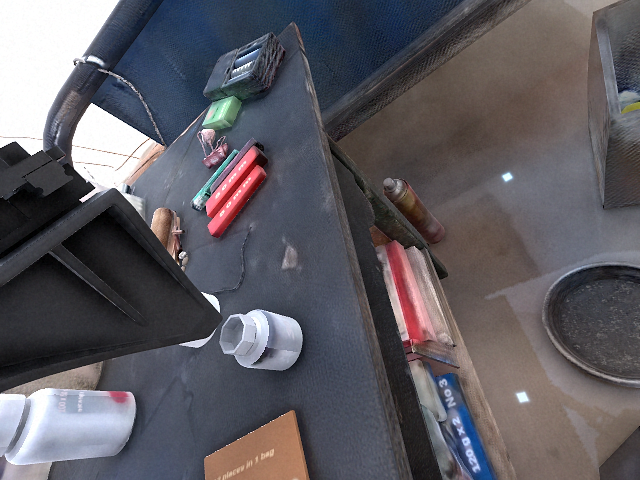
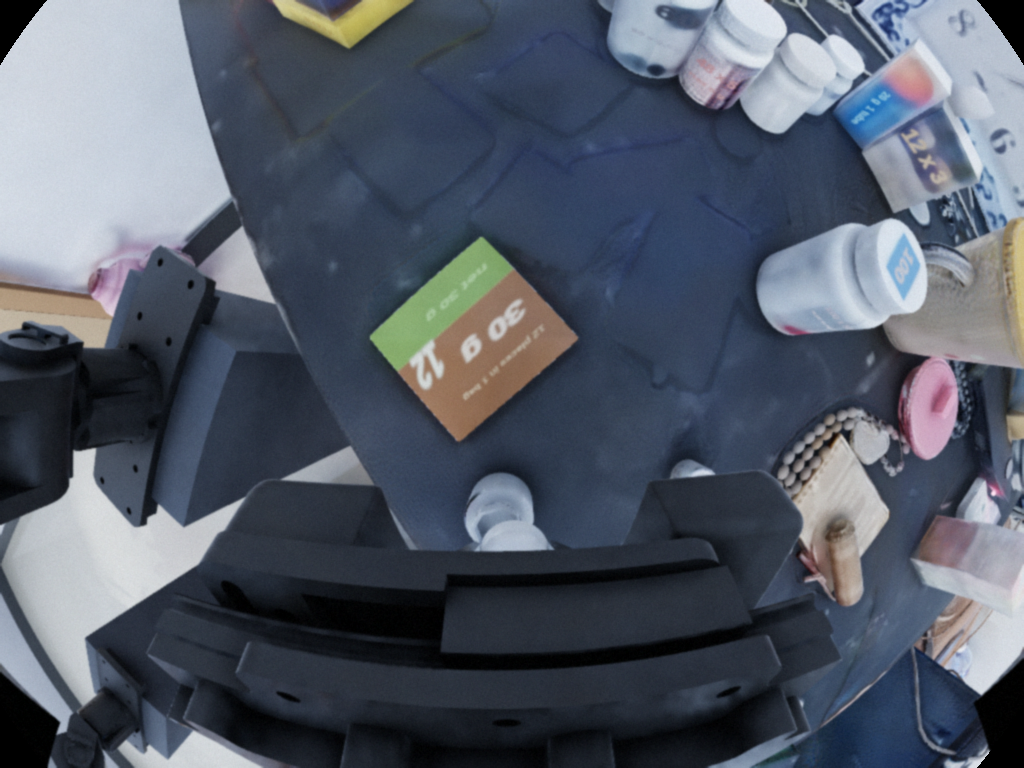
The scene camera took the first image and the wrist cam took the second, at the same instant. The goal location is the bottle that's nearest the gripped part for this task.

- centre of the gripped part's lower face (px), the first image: [205, 321]
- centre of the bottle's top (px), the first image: [232, 333]
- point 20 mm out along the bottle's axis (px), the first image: [199, 326]
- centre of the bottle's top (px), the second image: [497, 531]
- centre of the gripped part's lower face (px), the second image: [514, 549]
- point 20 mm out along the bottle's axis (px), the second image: [494, 551]
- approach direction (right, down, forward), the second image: [0.01, -0.04, 1.00]
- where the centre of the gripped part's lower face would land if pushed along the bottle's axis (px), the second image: [514, 536]
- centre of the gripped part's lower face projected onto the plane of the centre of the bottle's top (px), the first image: [226, 325]
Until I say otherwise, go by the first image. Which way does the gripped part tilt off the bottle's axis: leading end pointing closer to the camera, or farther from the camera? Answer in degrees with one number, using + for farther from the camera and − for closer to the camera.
0
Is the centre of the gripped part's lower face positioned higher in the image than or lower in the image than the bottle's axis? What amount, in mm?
higher, 3.3 mm
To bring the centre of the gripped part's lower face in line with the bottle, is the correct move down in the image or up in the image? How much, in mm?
down, 3.3 mm
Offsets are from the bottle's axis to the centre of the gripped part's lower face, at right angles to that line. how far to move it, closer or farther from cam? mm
closer, 7.2 mm
